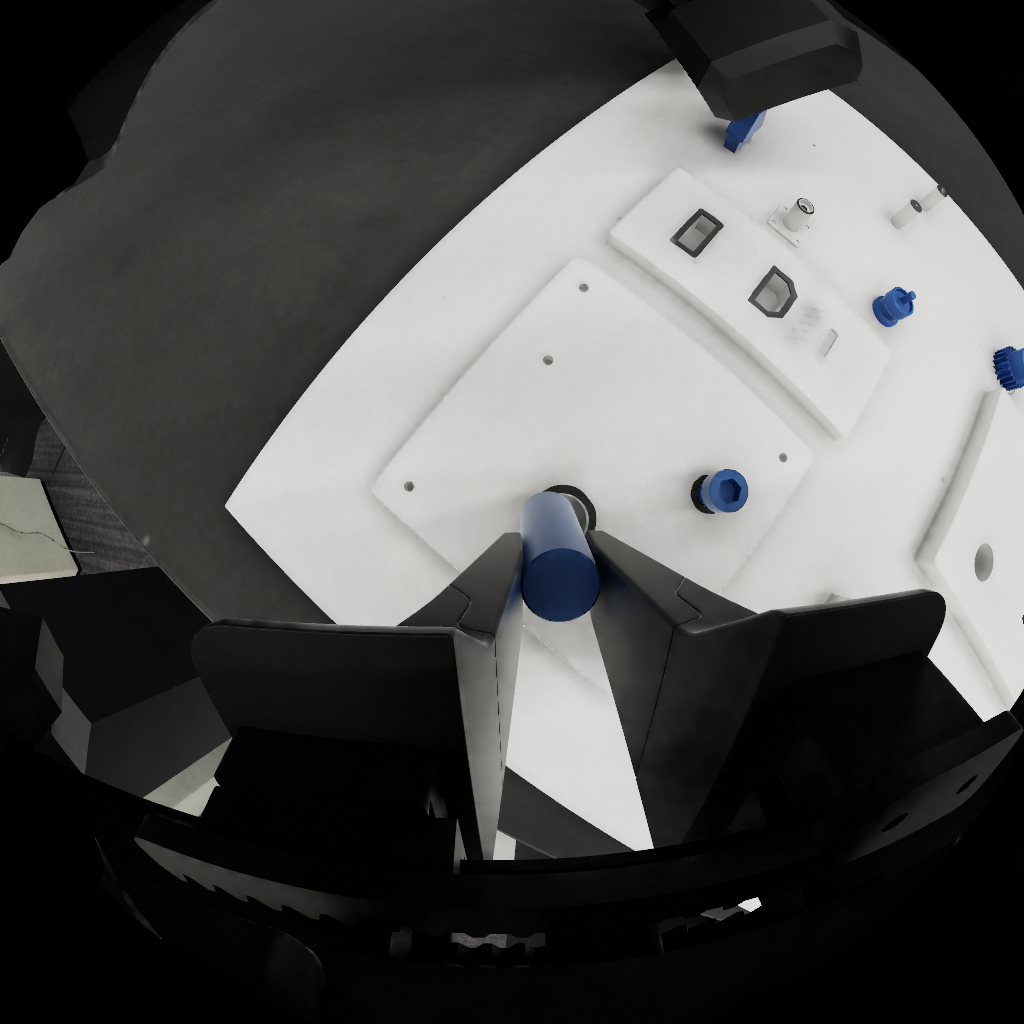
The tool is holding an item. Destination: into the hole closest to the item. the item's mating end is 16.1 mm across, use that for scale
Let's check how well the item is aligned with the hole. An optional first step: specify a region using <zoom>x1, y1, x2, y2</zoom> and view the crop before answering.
<zoom>460, 400, 650, 590</zoom>
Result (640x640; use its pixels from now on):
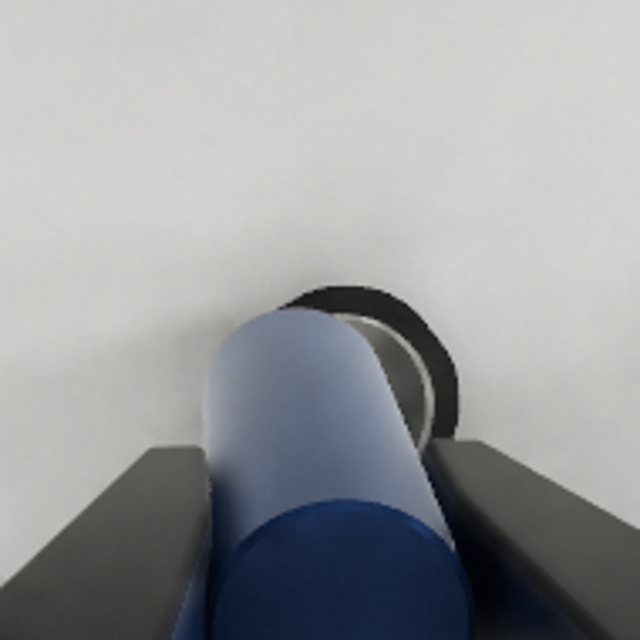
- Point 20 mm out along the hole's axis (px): [355, 406]
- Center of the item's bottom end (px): [294, 395]
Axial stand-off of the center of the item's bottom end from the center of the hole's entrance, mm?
Unclear from nearly end-on: about 1 to 17 mm. A side view would settle it.
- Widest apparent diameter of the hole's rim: 184 px
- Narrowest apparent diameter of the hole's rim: 181 px
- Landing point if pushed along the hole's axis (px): [293, 396]
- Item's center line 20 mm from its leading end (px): [309, 466]
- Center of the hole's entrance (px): [343, 405]
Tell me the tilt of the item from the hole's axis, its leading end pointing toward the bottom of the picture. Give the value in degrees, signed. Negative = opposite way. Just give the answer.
-16
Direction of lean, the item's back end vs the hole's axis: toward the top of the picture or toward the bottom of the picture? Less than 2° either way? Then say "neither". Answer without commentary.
Down
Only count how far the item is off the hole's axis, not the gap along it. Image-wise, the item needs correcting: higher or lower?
Lower
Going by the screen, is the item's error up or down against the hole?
The error is up on the screen.
